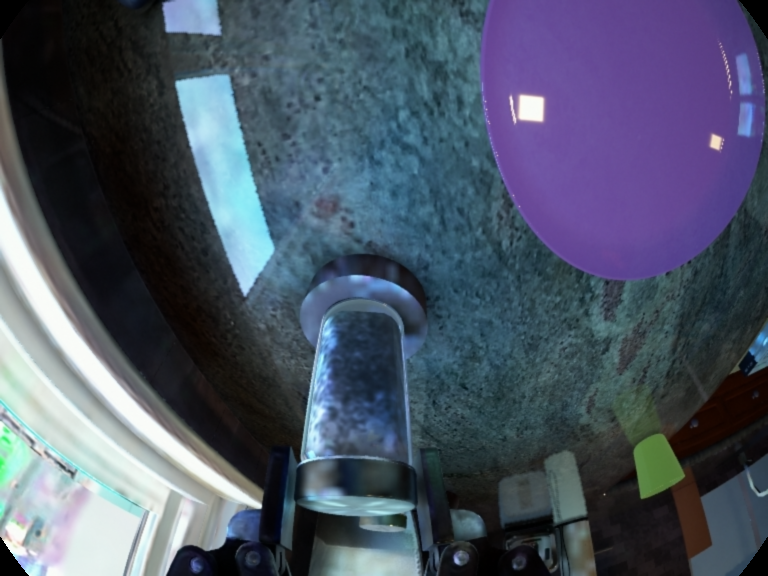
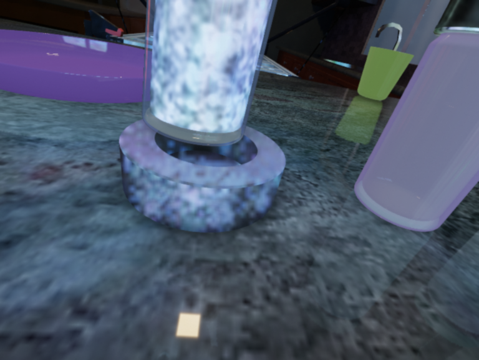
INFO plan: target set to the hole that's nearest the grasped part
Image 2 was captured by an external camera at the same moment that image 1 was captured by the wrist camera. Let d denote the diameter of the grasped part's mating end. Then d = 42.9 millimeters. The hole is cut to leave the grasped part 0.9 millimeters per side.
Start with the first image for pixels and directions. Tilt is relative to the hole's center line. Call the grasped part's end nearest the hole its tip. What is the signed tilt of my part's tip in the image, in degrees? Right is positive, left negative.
-5°
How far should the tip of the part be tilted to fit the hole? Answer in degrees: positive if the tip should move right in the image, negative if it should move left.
+5°
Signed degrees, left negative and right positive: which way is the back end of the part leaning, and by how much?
+5°
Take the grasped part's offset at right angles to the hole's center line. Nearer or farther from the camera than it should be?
nearer
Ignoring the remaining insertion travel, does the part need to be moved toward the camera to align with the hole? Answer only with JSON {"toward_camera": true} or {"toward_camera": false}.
{"toward_camera": false}
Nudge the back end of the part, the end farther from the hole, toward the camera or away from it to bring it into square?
Toward the camera
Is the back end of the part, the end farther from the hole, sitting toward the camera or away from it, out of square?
Away from it
